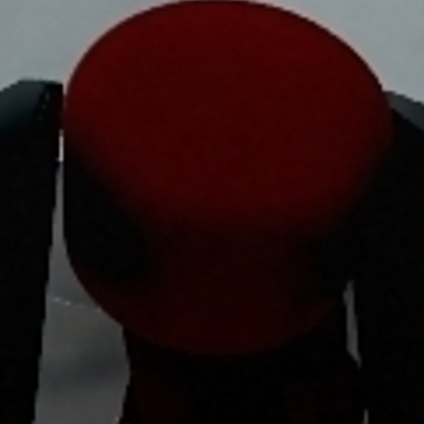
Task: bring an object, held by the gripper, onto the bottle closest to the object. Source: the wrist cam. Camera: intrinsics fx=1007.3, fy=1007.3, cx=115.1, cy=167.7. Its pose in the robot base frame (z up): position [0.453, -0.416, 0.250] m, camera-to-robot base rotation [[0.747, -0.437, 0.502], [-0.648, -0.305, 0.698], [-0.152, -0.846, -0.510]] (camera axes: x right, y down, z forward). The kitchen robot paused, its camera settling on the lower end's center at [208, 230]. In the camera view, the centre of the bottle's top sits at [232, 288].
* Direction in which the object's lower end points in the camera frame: [-0.03, 0.65, 0.76]
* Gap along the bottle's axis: 7.7 mm
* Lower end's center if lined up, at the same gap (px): [225, 230]
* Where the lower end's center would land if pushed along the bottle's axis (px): [216, 287]
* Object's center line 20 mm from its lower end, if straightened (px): [186, 58]
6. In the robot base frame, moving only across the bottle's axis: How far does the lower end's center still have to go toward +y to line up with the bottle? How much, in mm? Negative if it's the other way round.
-1.5
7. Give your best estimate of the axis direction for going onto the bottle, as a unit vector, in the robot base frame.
[0.00, 0.00, -1.00]
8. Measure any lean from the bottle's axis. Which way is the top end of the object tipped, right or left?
It's tipped right.
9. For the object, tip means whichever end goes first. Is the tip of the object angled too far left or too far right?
Too far left
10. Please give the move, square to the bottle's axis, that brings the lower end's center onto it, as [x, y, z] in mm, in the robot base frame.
[1.0, -1.5, 0.0]
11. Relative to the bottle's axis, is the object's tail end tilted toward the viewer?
Yes
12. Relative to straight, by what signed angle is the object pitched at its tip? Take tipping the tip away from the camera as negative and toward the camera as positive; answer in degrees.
-18°
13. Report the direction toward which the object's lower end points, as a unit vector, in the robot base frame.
[0.08, 0.35, -0.93]
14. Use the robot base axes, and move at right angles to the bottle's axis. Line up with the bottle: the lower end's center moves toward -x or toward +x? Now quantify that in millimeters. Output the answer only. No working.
+x, 1.0 mm
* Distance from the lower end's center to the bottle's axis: 1.8 mm
